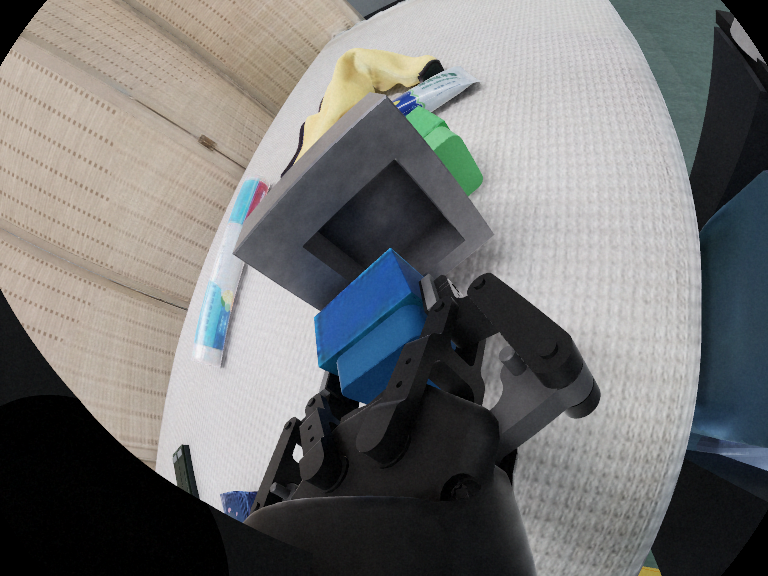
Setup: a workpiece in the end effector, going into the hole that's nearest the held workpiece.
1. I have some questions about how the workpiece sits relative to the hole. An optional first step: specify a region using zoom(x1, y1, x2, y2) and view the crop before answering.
zoom(160, 80, 570, 490)
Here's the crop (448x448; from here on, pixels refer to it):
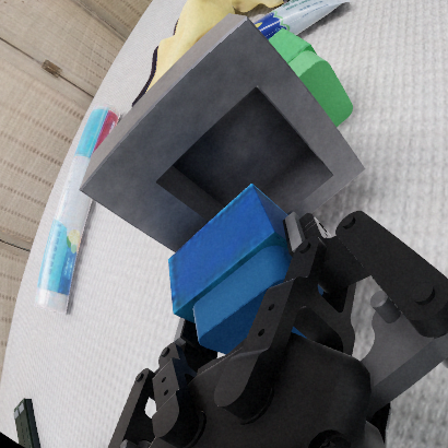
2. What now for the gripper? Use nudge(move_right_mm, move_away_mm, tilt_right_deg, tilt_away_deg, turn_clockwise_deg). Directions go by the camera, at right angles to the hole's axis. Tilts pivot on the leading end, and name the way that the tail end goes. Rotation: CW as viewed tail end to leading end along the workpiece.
nudge(15.6, -42.4, 0, 0, 1)
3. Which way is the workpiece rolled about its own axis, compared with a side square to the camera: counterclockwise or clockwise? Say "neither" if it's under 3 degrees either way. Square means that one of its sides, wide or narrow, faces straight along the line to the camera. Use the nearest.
Counterclockwise
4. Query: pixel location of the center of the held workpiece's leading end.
[247, 251]
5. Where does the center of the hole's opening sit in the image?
[250, 177]
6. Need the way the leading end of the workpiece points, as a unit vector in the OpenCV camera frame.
[-0.22, -0.61, 0.76]
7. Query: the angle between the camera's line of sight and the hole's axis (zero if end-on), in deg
32.6
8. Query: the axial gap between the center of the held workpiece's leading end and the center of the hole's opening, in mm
4
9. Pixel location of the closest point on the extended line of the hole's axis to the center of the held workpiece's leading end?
[252, 181]
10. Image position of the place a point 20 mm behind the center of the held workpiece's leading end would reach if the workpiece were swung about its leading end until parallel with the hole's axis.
[255, 276]
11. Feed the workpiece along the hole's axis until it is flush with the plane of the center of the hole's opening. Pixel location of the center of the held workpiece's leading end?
[245, 246]
